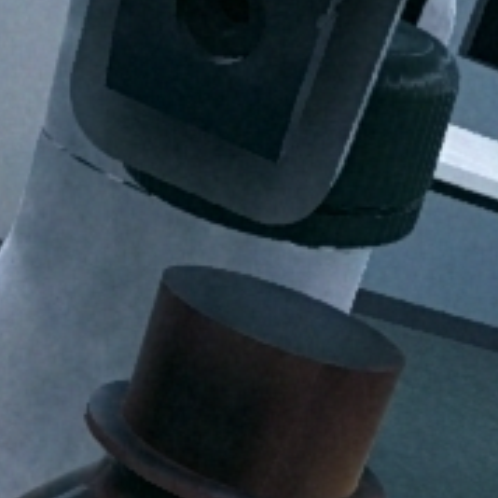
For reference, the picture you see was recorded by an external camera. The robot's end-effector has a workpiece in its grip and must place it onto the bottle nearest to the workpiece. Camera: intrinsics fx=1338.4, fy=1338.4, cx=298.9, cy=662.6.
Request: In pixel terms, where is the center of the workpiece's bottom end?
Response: [270, 189]

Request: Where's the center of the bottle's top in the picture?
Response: [285, 315]

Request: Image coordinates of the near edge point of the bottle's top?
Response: [277, 347]

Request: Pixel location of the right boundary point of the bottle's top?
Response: [406, 360]

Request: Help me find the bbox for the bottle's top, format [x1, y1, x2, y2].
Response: [162, 264, 405, 371]

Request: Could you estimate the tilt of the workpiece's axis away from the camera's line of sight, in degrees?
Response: 73

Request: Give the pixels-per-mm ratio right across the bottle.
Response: 10.2

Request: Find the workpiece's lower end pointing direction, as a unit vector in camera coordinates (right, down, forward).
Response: [-0.22, 0.79, 0.58]

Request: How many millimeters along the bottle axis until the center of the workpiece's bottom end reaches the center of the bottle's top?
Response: 10.4 mm

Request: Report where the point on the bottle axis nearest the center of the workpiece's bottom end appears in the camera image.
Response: [322, 211]

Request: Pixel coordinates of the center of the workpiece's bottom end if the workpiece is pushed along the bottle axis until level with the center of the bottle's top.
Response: [235, 293]

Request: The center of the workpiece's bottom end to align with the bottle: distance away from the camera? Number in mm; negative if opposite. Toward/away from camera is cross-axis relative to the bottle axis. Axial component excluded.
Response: -1.5

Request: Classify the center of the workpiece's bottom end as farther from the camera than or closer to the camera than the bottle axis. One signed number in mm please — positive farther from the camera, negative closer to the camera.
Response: 1.5

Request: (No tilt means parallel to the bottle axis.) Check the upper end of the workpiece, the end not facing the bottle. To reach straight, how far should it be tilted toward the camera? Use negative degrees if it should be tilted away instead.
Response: -8°

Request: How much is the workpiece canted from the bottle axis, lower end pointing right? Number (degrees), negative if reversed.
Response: 7
